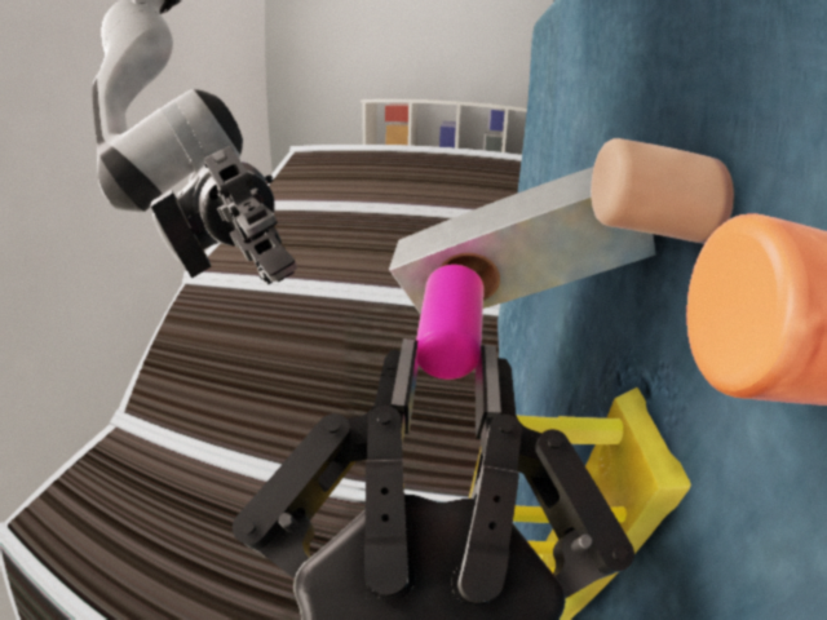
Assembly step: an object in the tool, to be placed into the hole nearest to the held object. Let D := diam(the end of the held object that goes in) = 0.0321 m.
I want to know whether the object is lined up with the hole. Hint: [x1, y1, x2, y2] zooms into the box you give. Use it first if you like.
[340, 210, 540, 410]
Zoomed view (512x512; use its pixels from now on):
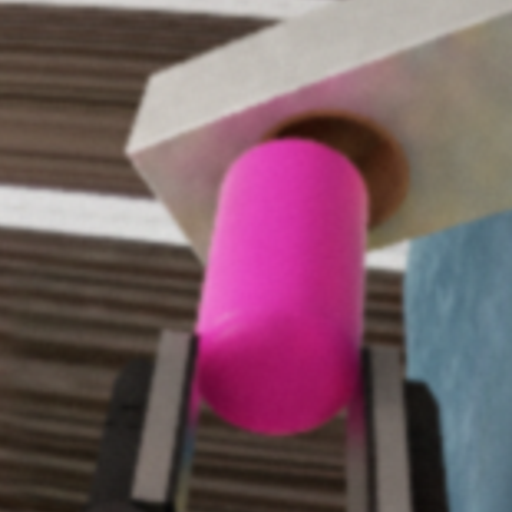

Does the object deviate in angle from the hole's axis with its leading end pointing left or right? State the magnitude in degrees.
left, 1 degree

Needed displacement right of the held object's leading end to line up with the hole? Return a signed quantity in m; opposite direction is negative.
0.0072

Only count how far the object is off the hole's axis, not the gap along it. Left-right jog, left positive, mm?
-7.2 mm

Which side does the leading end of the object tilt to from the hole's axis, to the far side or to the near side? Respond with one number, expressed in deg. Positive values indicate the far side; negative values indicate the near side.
4

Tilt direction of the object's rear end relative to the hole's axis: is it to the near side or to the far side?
near side
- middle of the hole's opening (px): (328, 177)
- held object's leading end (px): (294, 201)
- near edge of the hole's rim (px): (333, 115)
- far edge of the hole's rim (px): (323, 234)
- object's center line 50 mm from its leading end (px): (280, 366)
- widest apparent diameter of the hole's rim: 145 px
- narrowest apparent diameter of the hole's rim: 118 px
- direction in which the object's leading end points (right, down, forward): [0.13, -0.61, 0.78]
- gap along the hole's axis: 0.0115 m
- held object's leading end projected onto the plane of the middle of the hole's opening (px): (297, 169)
